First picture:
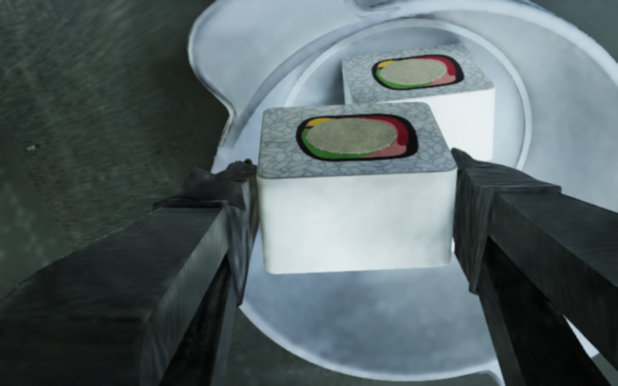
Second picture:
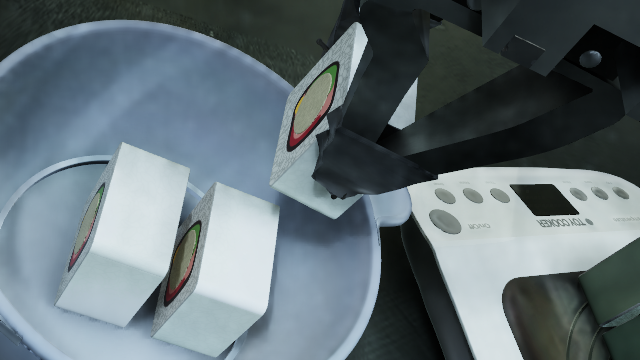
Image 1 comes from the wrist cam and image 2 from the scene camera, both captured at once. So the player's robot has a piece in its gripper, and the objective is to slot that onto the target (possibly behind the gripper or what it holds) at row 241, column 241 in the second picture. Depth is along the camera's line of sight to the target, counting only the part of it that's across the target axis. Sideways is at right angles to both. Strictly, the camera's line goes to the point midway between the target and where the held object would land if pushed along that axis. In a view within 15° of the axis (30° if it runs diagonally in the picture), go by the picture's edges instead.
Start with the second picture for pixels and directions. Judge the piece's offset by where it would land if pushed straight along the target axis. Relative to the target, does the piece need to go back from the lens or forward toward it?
Forward toward the lens, 19.6 mm.
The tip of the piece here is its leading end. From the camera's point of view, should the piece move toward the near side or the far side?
Toward the near side.
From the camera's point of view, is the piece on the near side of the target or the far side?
The far side.
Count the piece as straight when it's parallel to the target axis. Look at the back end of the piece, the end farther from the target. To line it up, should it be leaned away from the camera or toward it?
Toward it
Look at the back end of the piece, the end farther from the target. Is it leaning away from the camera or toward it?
Away
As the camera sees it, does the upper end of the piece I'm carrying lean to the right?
Yes
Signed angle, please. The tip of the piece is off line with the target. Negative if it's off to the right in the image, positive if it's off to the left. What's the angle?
3°
